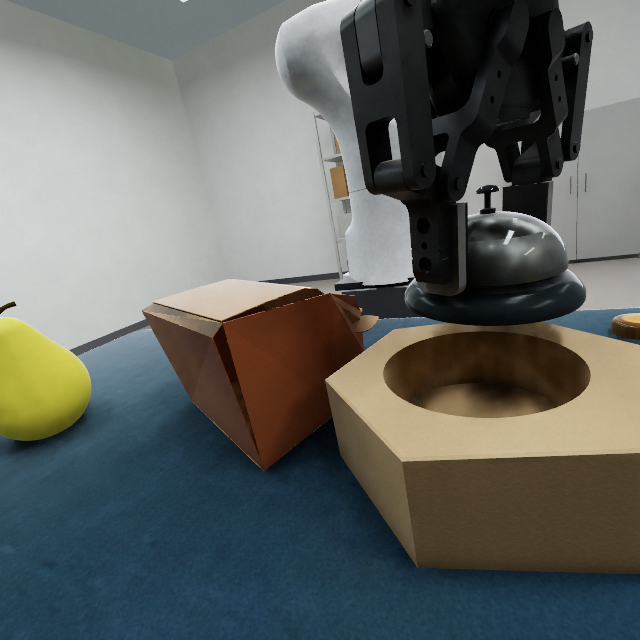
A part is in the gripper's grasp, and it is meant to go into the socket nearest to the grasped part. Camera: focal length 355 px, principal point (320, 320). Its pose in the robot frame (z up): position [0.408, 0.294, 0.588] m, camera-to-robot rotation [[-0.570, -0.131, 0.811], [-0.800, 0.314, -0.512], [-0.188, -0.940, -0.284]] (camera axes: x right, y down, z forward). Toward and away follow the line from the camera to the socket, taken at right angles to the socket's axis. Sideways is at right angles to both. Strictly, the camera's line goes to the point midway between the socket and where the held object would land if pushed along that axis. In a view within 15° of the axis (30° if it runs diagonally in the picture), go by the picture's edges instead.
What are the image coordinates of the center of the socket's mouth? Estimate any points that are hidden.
(475, 364)
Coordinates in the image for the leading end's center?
(486, 295)
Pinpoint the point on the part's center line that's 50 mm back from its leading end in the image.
(487, 193)
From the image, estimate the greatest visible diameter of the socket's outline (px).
208 px
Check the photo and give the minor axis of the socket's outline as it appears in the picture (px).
86 px
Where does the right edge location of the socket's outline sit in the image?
(587, 364)
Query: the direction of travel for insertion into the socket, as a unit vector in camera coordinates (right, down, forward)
[0.19, 0.94, 0.28]
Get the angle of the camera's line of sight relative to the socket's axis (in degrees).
64°
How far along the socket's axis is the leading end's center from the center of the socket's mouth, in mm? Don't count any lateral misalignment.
22 mm
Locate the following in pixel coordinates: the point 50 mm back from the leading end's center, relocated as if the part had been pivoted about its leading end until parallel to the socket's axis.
(480, 193)
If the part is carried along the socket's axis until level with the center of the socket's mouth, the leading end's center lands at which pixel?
(488, 335)
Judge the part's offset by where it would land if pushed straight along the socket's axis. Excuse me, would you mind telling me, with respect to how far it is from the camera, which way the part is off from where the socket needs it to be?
Too far from the camera
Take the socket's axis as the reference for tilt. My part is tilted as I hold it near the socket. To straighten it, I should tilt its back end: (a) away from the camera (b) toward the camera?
a
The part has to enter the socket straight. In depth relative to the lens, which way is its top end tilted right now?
Toward the lens
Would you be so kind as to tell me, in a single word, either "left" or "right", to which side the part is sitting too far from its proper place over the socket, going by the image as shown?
right
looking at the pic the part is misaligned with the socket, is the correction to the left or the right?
to the left
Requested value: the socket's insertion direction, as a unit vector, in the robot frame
[0.00, 0.00, -1.00]
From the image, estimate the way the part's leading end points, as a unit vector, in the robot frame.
[0.07, 0.00, -1.00]
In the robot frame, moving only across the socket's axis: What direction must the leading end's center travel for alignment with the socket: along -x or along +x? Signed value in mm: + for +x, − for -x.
-13
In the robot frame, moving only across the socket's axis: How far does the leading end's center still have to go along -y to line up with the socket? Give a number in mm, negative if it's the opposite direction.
-33
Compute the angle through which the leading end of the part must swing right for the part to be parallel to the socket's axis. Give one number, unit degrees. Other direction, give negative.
3
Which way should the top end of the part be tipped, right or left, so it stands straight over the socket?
It should be tipped left.
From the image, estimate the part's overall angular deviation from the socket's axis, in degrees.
4°
